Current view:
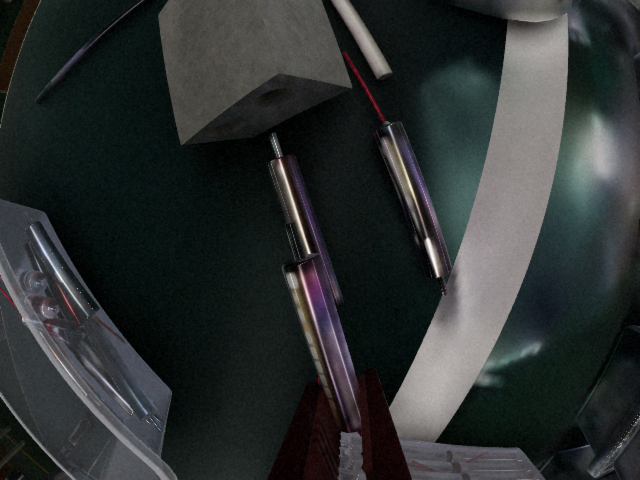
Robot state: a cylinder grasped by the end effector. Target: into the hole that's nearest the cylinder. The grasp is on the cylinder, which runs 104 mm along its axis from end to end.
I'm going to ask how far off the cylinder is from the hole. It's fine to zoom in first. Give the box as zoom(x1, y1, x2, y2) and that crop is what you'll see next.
zoom(80, 60, 410, 390)
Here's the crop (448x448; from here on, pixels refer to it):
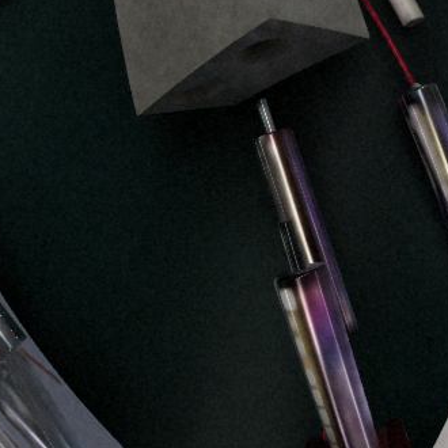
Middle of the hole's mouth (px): (264, 51)
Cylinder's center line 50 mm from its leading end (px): (351, 431)
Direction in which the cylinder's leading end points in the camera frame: [-0.28, -0.95, -0.10]
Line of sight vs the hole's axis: 71°
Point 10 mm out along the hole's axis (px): (277, 97)
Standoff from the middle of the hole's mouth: 34 mm
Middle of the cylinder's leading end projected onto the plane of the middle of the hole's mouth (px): (240, 63)
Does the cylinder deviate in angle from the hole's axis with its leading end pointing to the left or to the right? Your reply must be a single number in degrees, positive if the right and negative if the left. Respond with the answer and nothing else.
0
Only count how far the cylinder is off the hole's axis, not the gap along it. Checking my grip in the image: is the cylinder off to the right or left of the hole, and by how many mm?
Left, 5 mm
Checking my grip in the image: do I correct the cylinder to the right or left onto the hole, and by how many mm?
Right, 5 mm
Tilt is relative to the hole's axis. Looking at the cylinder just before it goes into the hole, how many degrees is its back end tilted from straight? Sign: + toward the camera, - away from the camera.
+4°
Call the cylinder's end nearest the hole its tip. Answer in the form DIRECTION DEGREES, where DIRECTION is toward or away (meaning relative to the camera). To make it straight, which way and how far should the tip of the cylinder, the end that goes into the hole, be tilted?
toward 4
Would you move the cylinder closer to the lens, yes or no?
Yes
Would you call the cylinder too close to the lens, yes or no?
No
